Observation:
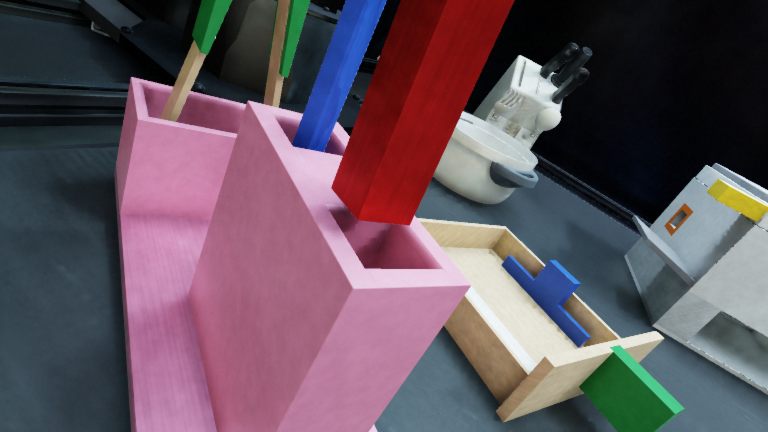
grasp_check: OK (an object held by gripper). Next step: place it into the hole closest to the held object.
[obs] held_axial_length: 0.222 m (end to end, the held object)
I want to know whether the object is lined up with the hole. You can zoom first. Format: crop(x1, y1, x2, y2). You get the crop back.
crop(140, 0, 480, 340)
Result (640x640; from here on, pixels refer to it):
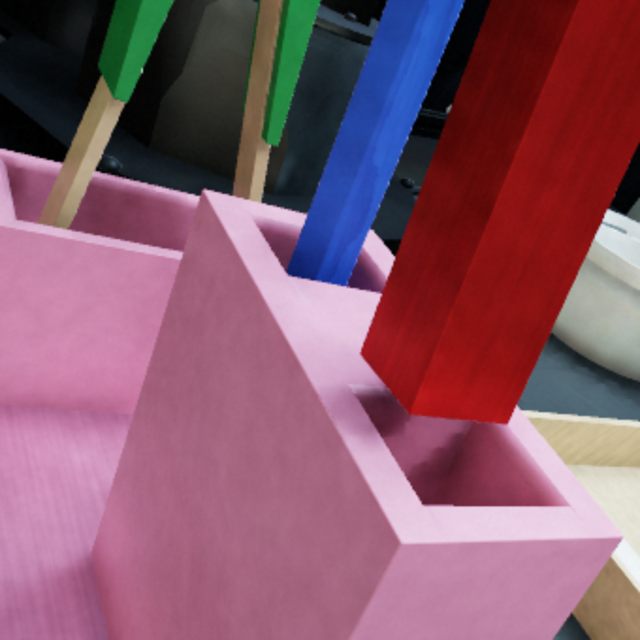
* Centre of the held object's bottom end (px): [432, 390]
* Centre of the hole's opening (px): [459, 444]
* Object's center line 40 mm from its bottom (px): [565, 71]
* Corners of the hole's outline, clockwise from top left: [353, 385], [485, 400], [566, 503], [425, 502]
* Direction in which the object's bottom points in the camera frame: [-0.37, 0.85, 0.37]
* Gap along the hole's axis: 4.5 mm
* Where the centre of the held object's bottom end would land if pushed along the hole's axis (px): [418, 417]
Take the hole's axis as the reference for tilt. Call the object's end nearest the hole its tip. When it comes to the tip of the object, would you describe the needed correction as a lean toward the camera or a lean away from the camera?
Away
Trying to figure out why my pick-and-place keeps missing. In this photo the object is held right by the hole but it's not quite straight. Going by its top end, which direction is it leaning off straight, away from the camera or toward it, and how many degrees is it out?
Away from the camera, 4.5°
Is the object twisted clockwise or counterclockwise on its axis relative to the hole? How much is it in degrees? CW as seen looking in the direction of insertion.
Clockwise, 1.1°
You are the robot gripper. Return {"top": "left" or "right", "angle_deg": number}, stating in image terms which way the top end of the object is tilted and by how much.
{"top": "left", "angle_deg": 3.9}
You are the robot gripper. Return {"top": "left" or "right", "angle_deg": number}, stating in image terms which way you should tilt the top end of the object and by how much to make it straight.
{"top": "right", "angle_deg": 3.9}
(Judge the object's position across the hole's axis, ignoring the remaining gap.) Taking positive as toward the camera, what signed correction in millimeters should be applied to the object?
+1.3 mm
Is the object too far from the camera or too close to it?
Too far from the camera, by 1.3 mm.
